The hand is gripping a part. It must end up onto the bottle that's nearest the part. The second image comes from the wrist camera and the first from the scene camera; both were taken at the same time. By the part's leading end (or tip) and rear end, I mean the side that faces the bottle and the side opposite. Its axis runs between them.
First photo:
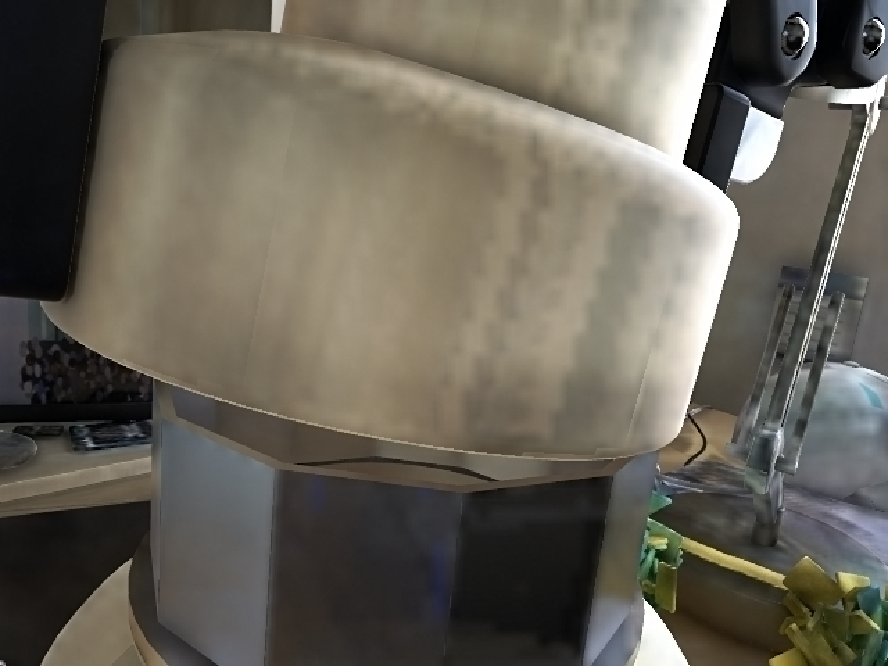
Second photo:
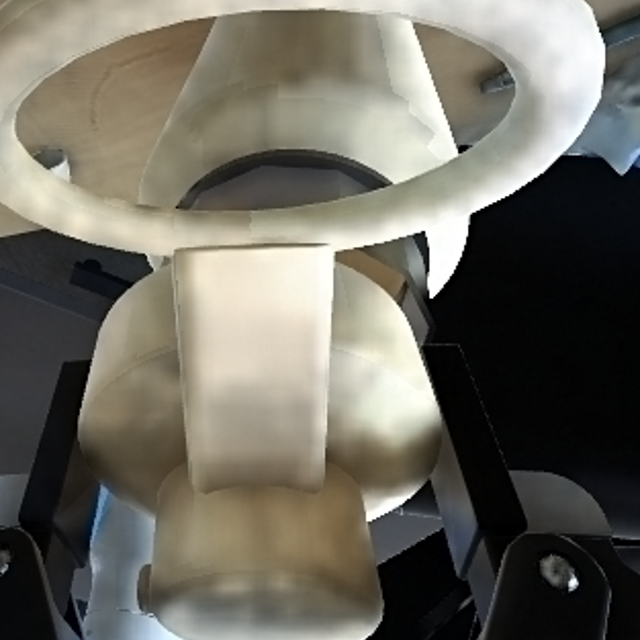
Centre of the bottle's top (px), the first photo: (411, 383)
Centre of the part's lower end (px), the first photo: (377, 348)
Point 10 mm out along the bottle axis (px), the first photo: (418, 309)
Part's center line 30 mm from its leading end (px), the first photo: (433, 94)
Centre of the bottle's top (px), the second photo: (283, 337)
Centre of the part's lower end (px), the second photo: (249, 366)
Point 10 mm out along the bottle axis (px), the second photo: (280, 371)
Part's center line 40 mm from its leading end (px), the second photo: (257, 544)
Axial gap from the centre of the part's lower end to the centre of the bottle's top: 6.0 mm
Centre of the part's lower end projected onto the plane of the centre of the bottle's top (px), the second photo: (252, 347)
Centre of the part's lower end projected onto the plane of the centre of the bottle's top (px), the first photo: (373, 396)
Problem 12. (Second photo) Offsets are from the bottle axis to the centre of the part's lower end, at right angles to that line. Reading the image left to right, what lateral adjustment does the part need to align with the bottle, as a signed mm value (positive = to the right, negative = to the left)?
+6.7 mm
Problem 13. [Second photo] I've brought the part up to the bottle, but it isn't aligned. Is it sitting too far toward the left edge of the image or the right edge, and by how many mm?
The left edge, 6.7 mm
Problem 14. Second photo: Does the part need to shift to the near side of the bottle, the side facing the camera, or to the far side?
near
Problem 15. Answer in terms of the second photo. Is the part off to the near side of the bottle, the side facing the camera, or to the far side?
far
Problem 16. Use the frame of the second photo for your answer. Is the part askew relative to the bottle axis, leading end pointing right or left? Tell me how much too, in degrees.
Left, 8°
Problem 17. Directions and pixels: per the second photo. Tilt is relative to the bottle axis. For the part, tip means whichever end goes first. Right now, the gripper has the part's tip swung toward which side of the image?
Left
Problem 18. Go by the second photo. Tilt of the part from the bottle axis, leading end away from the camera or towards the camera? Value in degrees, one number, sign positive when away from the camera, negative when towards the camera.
0
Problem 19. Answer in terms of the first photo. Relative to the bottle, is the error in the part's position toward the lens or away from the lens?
Toward the lens
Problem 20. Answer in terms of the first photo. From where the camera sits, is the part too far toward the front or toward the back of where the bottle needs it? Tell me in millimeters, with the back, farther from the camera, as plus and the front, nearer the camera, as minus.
-6.7 mm
